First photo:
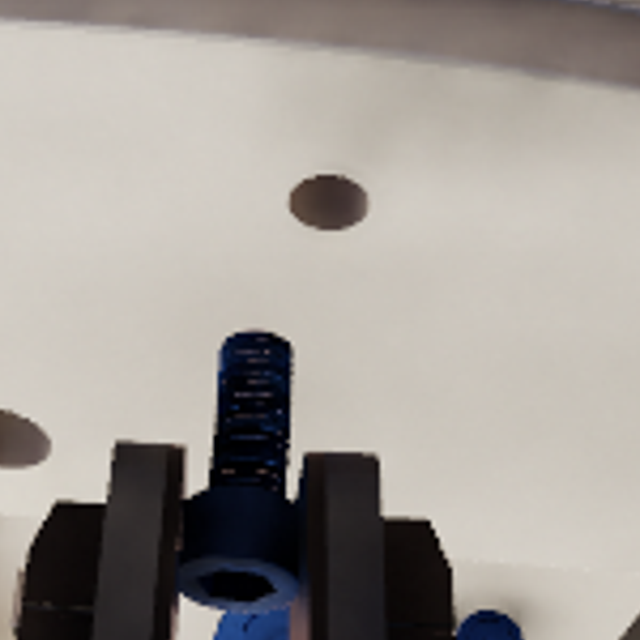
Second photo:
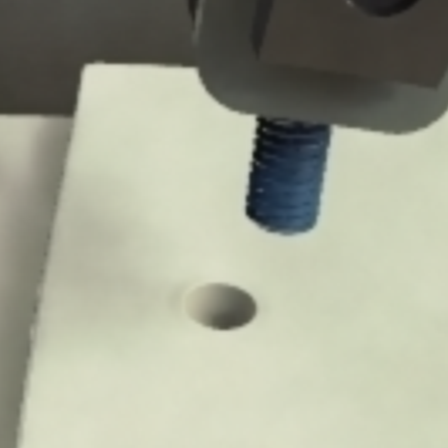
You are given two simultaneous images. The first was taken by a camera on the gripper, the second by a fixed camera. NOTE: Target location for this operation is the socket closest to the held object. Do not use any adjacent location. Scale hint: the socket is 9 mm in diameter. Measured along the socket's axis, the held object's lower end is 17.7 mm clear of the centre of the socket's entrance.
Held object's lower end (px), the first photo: (256, 348)
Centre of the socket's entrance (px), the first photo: (329, 203)
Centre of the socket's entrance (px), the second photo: (219, 304)
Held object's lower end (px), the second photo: (280, 217)
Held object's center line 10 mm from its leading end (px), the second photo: (293, 133)
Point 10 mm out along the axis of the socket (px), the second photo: (227, 239)
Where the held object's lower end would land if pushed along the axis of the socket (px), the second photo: (260, 340)
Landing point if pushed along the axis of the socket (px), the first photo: (269, 224)
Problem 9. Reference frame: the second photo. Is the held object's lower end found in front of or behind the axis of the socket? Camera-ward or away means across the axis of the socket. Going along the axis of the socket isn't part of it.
In front
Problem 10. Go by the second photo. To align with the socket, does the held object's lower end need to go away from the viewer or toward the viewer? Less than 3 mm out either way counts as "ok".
Away
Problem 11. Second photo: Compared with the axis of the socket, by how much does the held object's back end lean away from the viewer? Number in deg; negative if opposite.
1
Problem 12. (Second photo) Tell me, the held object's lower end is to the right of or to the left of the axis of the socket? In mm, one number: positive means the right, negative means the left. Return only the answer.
5.5
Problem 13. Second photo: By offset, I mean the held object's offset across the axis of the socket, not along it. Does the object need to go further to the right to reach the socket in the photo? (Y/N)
N
